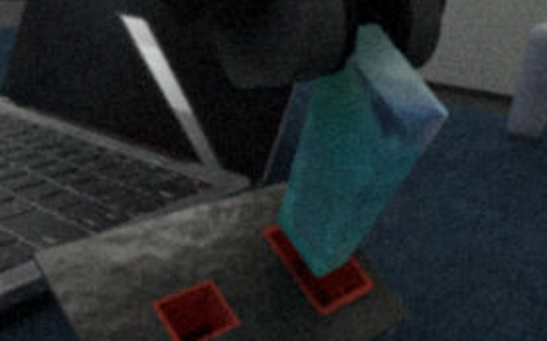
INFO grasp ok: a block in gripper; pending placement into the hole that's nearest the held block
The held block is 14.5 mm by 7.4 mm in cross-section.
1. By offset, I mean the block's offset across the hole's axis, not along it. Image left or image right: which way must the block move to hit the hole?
Image right

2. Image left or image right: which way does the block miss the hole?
Image left

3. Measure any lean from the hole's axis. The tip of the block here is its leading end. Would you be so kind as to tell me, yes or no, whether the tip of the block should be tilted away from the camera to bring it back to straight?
No

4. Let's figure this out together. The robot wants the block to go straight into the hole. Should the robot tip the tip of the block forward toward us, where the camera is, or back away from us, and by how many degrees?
Forward toward us, 6 degrees.

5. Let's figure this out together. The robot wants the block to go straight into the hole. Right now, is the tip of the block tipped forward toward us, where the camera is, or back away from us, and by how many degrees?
Back away from us, 6 degrees.
